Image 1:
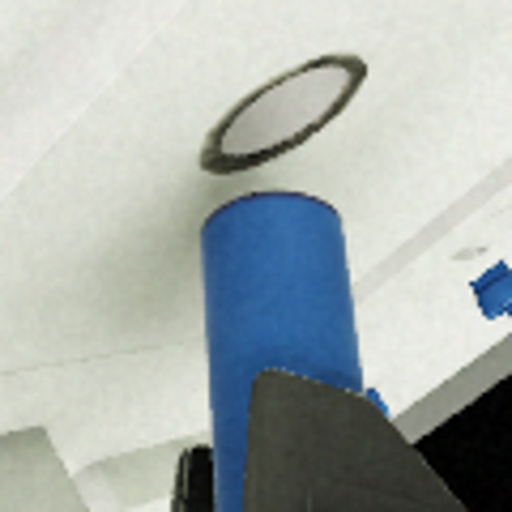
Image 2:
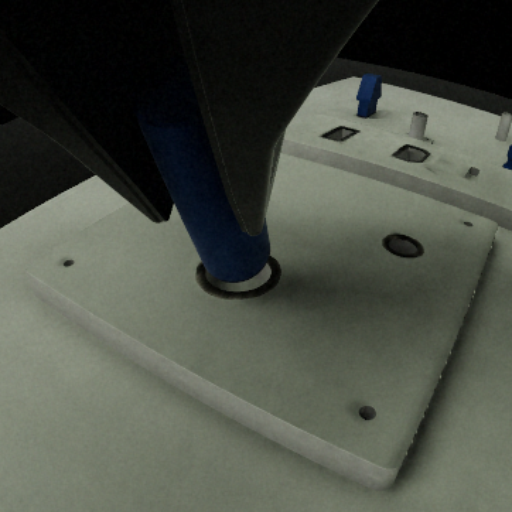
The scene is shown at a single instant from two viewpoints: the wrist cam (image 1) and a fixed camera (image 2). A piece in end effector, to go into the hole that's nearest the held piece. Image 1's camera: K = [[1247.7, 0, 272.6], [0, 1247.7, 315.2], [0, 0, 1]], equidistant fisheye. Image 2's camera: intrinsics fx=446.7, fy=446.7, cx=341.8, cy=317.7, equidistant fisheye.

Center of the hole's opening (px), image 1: [286, 114]
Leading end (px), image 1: [271, 229]
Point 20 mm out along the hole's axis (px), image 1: [378, 256]
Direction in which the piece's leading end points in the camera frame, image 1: [-0.08, -0.86, 0.50]
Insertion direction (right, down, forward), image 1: [-0.50, -0.83, 0.25]
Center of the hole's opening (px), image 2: [238, 270]
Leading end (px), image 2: [236, 251]
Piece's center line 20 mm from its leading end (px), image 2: [220, 202]
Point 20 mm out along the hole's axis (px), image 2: [237, 201]
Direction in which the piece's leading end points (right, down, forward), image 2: [-0.06, 0.33, 0.94]
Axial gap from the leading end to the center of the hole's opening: 0.012 m
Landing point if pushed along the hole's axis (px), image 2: [237, 293]
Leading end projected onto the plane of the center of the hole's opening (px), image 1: [216, 141]

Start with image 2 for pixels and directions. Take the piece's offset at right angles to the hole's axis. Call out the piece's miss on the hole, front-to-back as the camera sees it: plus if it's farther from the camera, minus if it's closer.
-9 mm

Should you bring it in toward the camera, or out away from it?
Out away from it

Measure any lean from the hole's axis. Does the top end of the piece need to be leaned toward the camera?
No

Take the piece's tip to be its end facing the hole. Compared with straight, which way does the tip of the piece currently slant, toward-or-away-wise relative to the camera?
Away from the camera

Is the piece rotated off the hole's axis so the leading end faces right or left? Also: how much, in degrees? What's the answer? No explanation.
Right, 8°

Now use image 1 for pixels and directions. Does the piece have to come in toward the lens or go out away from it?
out

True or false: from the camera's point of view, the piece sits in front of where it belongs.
True

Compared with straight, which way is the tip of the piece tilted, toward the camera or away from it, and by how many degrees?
Away from the camera, 20°
